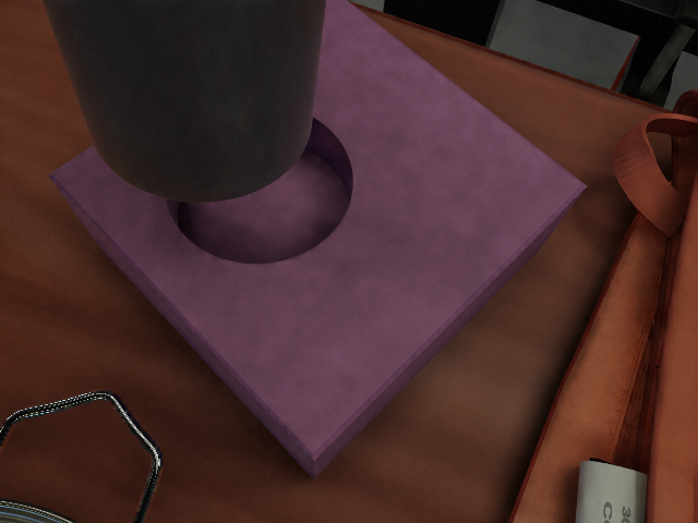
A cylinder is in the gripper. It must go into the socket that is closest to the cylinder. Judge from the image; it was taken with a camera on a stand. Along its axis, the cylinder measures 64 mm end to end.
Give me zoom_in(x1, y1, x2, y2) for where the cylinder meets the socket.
zoom_in(10, 0, 430, 420)
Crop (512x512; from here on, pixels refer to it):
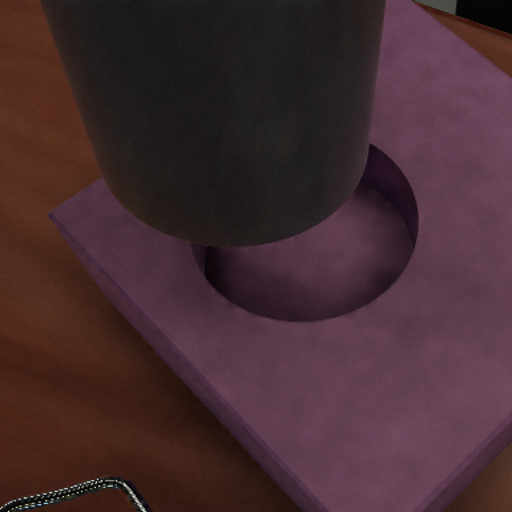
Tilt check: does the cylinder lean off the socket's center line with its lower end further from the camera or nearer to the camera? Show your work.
If it were straight, the cylinder would be seen about 39° from end-on
It's seen about 42° from end-on
Its back end leans 42 - 39 = 3° further from the camera, so its lower end points nearer to the camera
Final answer: nearer
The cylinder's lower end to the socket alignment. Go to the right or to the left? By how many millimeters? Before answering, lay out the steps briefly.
Lower end at (236, 139), socket at (304, 218)
Gap along the axis ≈ 24.6 mm
Pushed straight in, it lands at (256, 221)
Its miss has a component of 47.8 px to the left
Scale that way ≈ 5.29 px/mm
Offset = 47.8 / 5.29 = 9.0 mm
Final answer: 9.0 mm right
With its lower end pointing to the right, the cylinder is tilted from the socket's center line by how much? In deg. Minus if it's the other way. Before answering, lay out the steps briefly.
Lower end at (236, 139)
20 mm back along its center line: (225, 39)
If it were straight, that would be at (212, 47)
The difference has a component of 13.8 px to the right
At about 7.38 px/mm, that's 13.8 / 7.38 = 1.9 mm
Its back end leans asin(1.9 / 20) = 5° that way, so its lower end points to the left
Final answer: -5
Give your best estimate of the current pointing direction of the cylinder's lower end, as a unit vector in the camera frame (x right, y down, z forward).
[-0.13, 0.49, 0.86]
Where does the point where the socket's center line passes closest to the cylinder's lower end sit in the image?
(292, 136)
